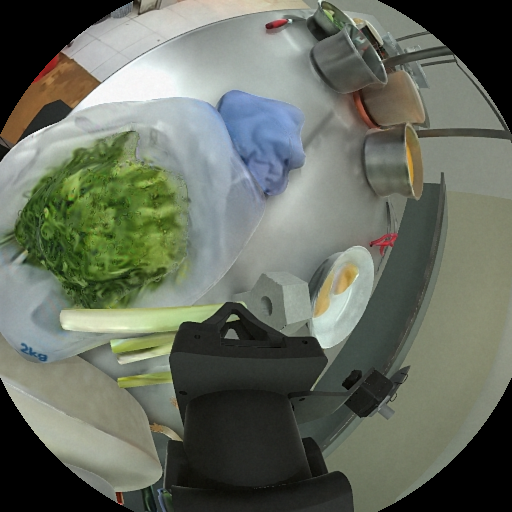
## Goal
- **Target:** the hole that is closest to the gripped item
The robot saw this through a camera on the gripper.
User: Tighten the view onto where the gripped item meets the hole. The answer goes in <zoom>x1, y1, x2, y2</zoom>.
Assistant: <zoom>170, 240, 300, 370</zoom>
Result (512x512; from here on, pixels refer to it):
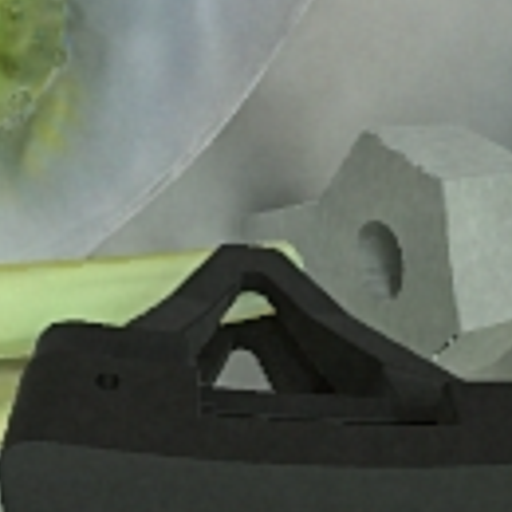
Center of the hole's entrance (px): [378, 261]
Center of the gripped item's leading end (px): [294, 275]
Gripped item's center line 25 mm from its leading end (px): [195, 287]
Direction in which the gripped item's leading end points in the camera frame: [0.87, 0.00, 0.49]
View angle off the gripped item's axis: 65°
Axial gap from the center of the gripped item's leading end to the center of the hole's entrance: 26 mm
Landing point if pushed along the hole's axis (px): [383, 262]

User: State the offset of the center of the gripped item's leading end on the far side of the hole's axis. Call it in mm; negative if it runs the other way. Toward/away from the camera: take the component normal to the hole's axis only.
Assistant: -2
